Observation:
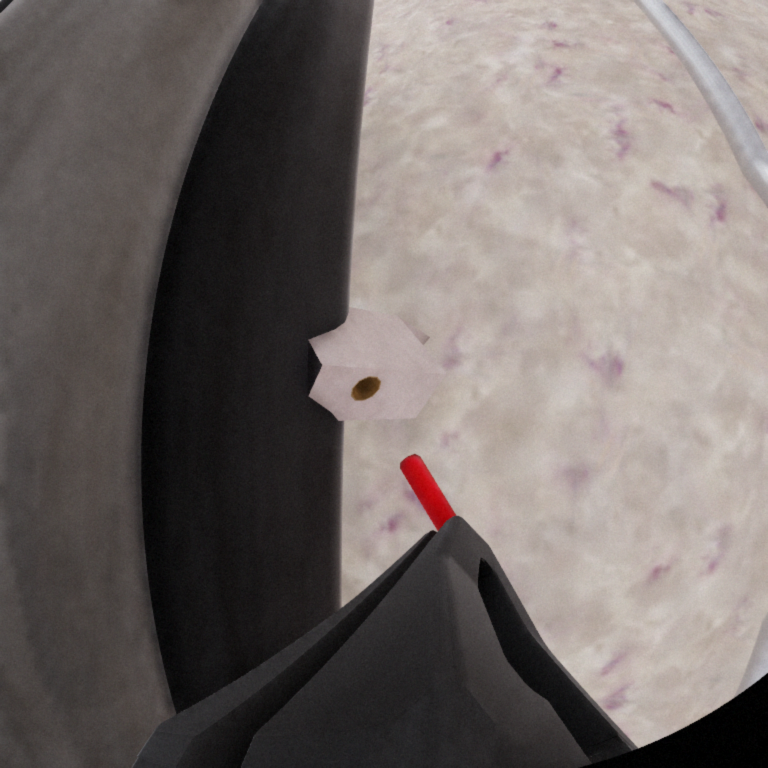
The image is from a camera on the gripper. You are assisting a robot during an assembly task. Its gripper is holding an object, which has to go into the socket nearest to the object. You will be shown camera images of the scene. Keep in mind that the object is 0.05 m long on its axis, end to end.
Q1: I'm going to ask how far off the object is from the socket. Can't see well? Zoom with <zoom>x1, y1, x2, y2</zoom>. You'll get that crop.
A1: <zoom>320, 320, 560, 560</zoom>
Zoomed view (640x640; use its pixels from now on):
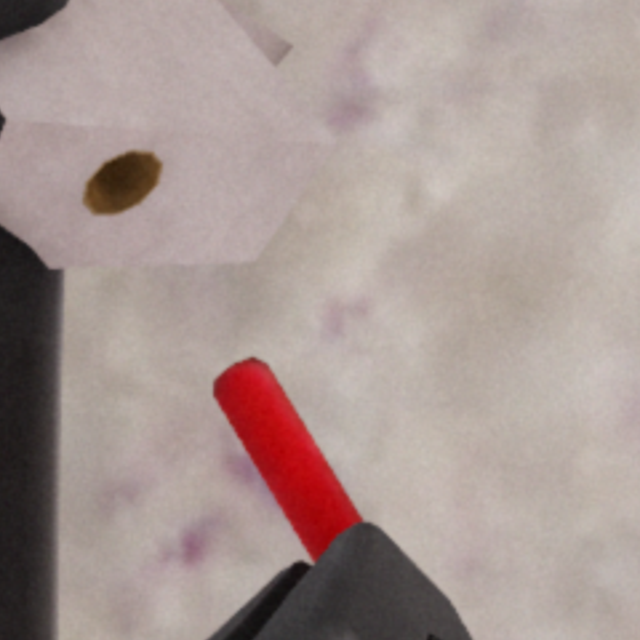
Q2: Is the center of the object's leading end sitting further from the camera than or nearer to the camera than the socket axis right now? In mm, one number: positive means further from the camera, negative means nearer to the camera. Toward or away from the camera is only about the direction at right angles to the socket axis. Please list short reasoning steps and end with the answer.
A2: Leading end at [231, 364], socket at [122, 183]
Gap along the axis ≈ 23.7 mm
Pushed straight in, it lands at [127, 199]
Its miss has a component of 16.0 px further from the camera
Scale that way ≈ 5.45 px/mm
Offset = 16.0 / 5.45 = 2.9 mm
=> 2.9
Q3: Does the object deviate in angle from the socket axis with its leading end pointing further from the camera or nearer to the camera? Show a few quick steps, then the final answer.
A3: If it were straight, the object would be seen about 65° from end-on
It's seen about 84° from end-on
Its rear end leans 84 - 65 = 19° further from the camera, so its leading end points nearer to the camera
=> nearer
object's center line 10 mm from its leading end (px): [284, 451]
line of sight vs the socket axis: 53 degrees
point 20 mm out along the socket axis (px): [210, 321]
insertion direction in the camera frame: [-0.45, -0.67, 0.59]
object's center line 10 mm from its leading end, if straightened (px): [283, 445]
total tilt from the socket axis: 19 degrees
